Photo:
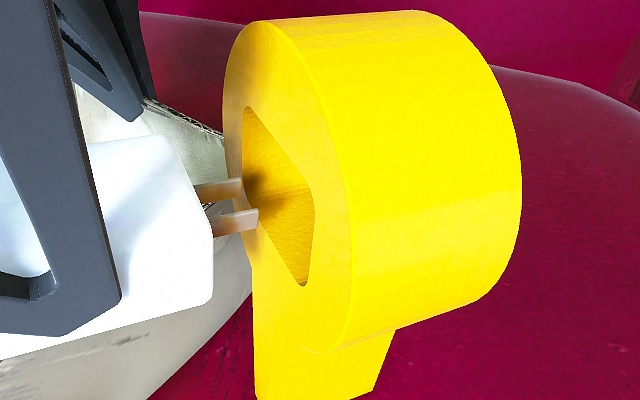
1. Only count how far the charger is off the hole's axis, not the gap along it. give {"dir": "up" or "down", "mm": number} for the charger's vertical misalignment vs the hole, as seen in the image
{"dir": "down", "mm": 1}
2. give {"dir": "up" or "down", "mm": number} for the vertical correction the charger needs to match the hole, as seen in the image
{"dir": "up", "mm": 1}
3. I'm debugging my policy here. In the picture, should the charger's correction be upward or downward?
Upward
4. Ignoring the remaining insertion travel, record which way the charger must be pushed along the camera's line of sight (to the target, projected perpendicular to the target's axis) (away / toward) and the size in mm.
Toward, 2 mm
